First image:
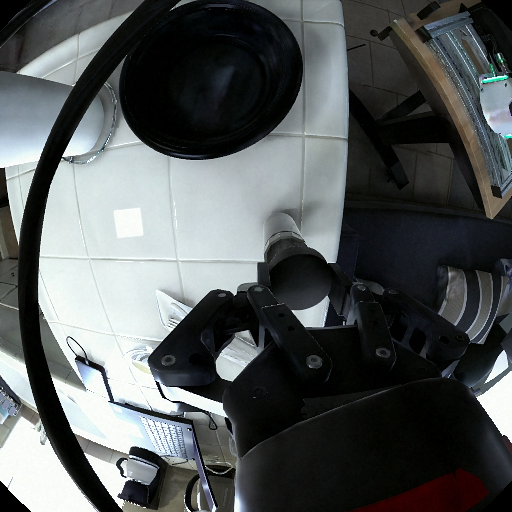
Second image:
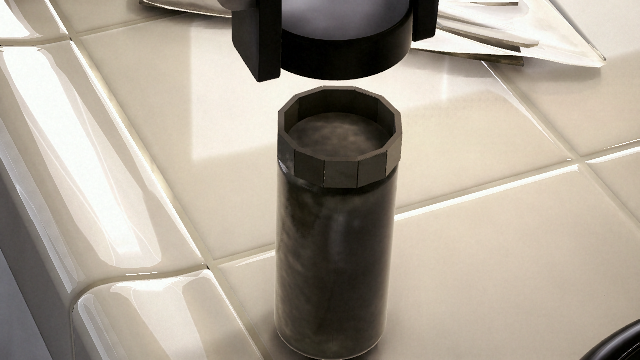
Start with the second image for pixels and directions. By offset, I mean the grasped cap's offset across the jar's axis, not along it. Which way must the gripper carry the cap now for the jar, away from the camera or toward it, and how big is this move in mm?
Away from the camera, 3 mm.
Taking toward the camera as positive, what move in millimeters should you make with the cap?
-3 mm
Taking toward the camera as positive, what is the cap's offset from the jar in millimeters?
3 mm
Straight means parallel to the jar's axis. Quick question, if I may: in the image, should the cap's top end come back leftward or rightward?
It should come back 3° rightward.
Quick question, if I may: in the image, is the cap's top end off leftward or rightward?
It is off 3° leftward.
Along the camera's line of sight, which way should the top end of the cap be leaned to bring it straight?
Toward the camera
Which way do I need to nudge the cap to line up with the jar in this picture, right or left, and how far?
Right, 3 mm
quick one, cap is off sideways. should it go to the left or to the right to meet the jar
to the right
